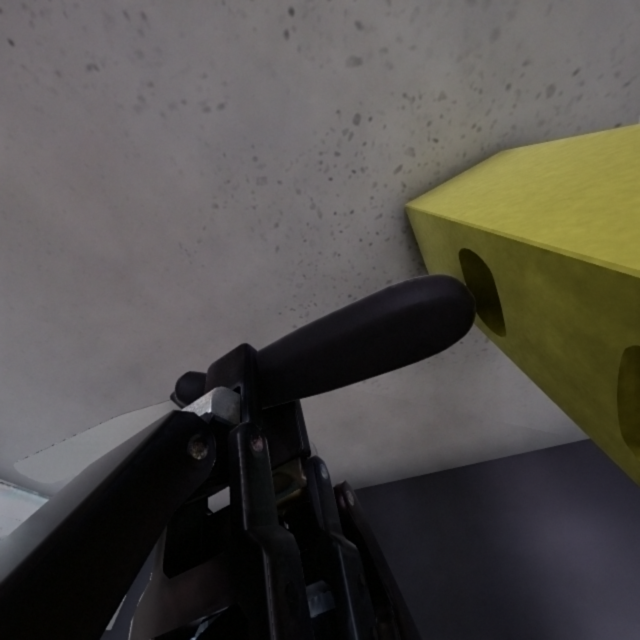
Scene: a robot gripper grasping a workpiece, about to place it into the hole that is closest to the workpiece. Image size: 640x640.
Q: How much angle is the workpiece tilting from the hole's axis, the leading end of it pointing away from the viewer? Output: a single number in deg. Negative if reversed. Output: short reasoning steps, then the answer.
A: If it were straight, the workpiece would be seen about 74° from end-on
It's seen about 75° from end-on
Its tail end leans 75 - 74 = 1° away from the viewer, so its leading end points toward the viewer
Final answer: -1
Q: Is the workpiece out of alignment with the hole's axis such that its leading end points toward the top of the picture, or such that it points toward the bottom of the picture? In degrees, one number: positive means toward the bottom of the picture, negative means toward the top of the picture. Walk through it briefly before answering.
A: Leading end at [472, 296]
50 mm back along its center line: [339, 348]
If it were straight, that would be at [339, 351]
The difference has a component of 2.4 px toward the top of the picture
At about 2.56 px/mm, that's 2.4 / 2.56 = 0.9 mm
Its tail end leans asin(0.9 / 50) = 1° that way, so its leading end points toward the bottom of the picture
Final answer: 1
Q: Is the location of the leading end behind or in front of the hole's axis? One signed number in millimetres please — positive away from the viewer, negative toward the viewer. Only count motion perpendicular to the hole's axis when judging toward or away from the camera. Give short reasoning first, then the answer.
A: Leading end at [472, 296], hole at [481, 293]
Gap along the axis ≈ 1.9 mm
Pushed straight in, it lands at [478, 293]
Its miss has a component of 2.7 px away from the viewer
Scale that way ≈ 1.05 px/mm
Offset = 2.7 / 1.05 = 2.6 mm
Final answer: 2.6
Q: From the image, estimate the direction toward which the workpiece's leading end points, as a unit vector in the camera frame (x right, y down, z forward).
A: [0.88, -0.39, -0.29]
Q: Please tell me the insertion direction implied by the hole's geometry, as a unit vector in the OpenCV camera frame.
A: [0.87, -0.41, -0.27]
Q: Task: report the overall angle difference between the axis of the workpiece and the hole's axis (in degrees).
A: 1°
